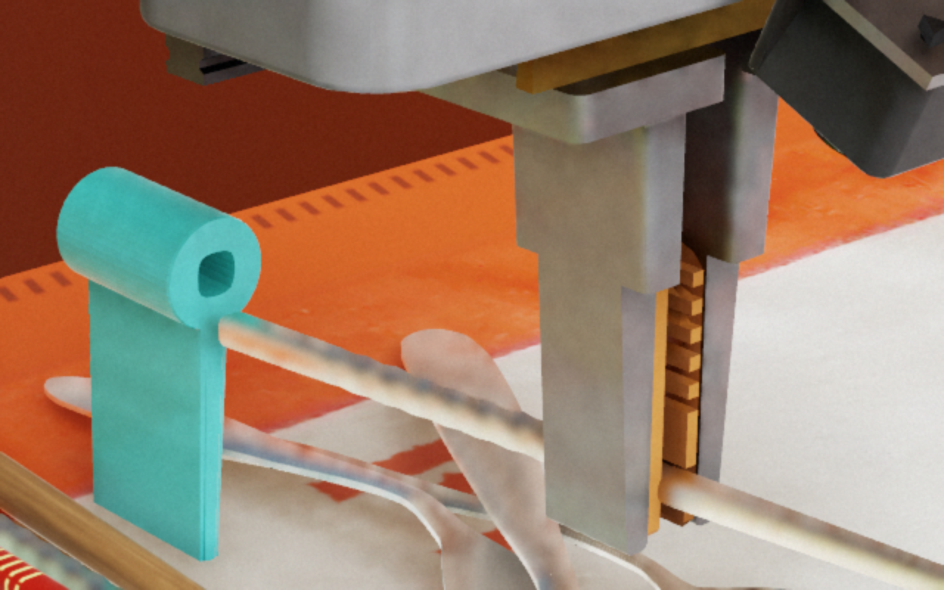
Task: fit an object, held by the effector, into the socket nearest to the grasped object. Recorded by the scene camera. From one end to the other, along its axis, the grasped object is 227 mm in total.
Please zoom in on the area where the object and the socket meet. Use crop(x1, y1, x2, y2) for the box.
crop(120, 180, 350, 410)
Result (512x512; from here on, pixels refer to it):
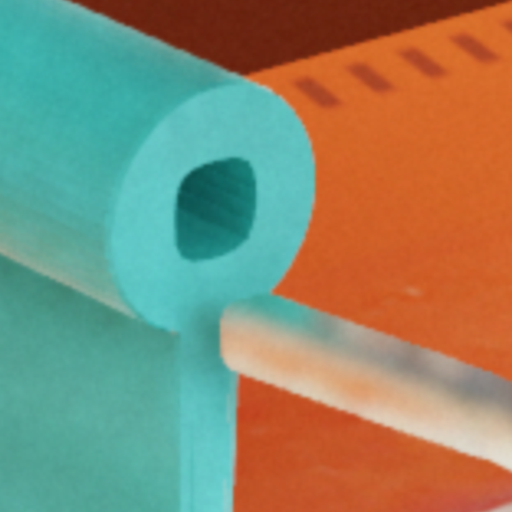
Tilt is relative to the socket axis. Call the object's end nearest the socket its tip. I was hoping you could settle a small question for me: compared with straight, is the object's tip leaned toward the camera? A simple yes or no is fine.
No
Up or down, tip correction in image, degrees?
Up 4°
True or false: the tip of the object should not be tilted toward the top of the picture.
False
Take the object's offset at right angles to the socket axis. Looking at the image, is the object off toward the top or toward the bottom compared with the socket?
It's off toward the bottom of the image.
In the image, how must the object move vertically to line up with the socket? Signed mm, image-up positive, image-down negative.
+6.7 mm
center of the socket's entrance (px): [215, 209]
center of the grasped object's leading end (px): [244, 329]
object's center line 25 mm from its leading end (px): [477, 412]
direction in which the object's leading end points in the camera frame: [-0.68, -0.22, 0.70]
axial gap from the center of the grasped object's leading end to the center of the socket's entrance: 5.4 mm
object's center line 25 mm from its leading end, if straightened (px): [480, 441]
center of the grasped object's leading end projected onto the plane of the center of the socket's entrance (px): [195, 305]
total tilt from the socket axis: 5 deg
